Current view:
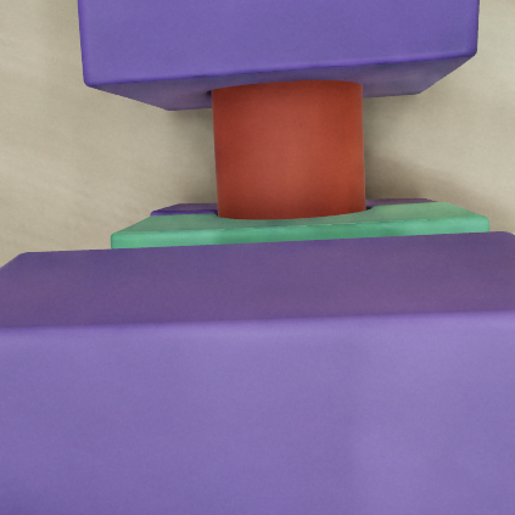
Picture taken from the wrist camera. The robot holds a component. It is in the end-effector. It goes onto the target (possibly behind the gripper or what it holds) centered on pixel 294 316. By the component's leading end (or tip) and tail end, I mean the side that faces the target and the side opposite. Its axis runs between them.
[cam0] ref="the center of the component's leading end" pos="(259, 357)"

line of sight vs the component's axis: 22°
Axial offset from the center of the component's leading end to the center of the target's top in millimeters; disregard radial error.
Hard to tell from nearly end-on: probably 26 to 41 mm. A side view would settle it.
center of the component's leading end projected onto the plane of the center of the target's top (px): (270, 316)
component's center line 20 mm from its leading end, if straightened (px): (248, 401)
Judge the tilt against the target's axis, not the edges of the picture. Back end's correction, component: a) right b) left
b
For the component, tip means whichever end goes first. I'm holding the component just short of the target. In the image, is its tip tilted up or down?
Up
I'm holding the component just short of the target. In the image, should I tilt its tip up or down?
Down
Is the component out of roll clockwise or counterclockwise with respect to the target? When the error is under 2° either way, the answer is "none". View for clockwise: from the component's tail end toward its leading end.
none
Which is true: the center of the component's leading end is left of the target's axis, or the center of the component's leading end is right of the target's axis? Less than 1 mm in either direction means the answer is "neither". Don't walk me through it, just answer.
left
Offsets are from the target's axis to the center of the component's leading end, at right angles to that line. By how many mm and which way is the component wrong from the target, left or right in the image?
4.8 mm left
